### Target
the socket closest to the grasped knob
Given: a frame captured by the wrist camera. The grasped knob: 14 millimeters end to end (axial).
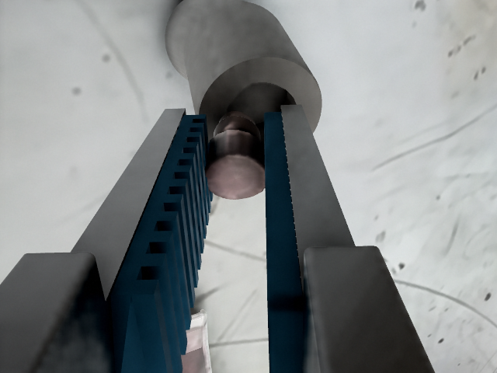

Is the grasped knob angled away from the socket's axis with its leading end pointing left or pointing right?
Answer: right
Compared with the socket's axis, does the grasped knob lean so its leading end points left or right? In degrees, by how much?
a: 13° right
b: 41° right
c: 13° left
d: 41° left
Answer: a
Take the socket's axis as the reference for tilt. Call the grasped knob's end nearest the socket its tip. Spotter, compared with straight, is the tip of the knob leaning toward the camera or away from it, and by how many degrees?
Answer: Toward the camera, 3°
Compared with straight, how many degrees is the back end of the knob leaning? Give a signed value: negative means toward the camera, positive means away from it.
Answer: +3°
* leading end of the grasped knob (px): [236, 125]
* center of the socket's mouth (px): [261, 116]
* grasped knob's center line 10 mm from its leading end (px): [235, 162]
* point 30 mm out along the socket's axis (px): [304, 223]
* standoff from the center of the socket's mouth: 2.0 mm
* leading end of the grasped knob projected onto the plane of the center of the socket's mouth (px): [235, 120]
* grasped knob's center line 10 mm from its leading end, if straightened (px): [246, 157]
